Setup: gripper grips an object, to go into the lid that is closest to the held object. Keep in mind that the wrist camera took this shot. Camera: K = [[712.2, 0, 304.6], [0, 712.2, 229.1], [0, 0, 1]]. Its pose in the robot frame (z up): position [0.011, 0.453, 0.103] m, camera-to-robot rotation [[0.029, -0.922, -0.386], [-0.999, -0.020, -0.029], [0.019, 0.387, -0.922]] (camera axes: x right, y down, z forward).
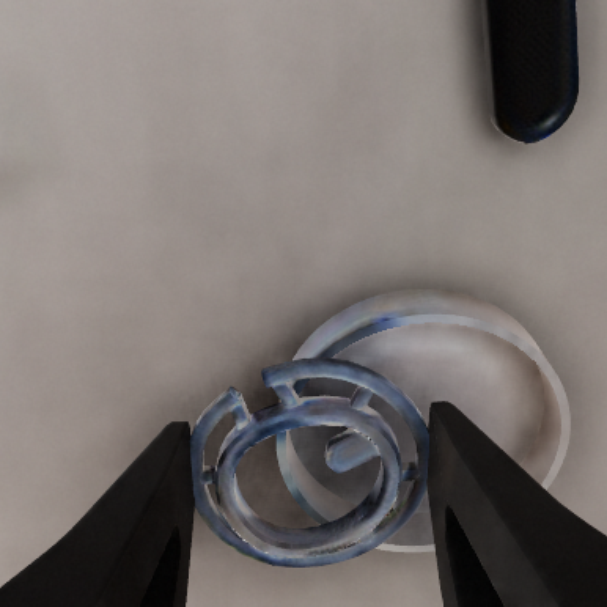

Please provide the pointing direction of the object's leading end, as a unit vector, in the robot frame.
[-0.01, 0.00, -1.00]

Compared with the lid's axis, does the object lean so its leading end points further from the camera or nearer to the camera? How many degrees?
Further, 1°

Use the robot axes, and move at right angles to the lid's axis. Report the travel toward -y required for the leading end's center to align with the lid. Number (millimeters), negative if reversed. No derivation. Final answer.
19.1

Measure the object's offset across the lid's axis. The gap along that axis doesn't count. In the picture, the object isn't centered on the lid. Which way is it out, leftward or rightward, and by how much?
Leftward, 19.1 mm

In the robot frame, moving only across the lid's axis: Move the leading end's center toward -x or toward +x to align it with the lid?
+x

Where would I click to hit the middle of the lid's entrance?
x=423, y=442

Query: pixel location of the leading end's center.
x=305, y=462

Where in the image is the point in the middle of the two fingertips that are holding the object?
x=309, y=441

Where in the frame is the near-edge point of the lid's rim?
x=411, y=323

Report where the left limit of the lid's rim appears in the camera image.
x=286, y=460

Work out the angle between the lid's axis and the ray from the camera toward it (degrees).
41°

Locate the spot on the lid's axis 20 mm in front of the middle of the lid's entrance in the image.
x=448, y=540

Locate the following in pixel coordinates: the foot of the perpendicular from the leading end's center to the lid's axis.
x=426, y=455

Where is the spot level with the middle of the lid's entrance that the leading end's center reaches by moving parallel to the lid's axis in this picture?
x=304, y=449
